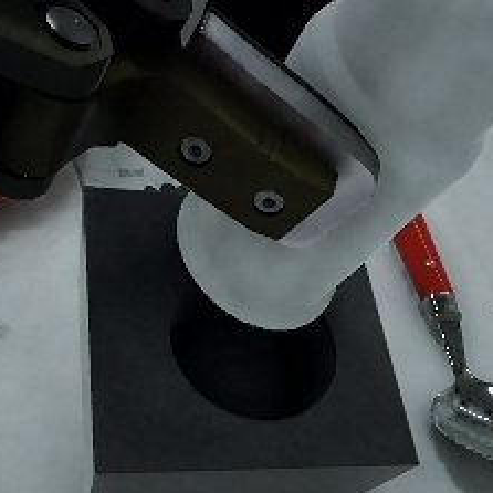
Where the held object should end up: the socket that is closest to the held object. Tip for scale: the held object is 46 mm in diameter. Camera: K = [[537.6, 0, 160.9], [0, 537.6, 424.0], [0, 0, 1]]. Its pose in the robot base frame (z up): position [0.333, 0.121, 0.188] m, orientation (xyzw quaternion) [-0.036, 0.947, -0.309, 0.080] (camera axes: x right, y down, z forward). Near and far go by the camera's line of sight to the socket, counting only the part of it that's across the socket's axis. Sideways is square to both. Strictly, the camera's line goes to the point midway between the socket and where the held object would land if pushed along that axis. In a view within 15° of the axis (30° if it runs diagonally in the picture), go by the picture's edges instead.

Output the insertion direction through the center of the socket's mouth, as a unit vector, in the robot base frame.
[0.32, -0.20, -0.92]
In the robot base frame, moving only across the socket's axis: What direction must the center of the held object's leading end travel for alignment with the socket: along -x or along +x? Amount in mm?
-x, 3 mm
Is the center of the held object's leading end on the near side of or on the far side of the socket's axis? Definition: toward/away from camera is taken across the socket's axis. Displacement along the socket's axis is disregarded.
far side
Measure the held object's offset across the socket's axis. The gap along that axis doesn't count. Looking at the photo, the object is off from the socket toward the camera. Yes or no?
No
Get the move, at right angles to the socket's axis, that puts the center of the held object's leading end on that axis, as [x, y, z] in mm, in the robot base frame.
[-3.5, 18.4, -5.3]
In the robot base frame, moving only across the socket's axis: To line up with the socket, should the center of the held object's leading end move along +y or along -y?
+y
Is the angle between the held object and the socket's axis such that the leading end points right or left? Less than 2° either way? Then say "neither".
left
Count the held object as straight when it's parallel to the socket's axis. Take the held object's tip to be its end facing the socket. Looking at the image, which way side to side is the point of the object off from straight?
Left
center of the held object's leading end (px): [258, 250]
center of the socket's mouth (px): [255, 340]
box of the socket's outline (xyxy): [170, 268, 336, 420]
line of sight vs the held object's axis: 48°
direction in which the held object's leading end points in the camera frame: [-0.35, 0.31, 0.88]
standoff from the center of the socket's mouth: 12 mm
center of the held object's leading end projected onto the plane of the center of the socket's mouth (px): [243, 280]
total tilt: 11°
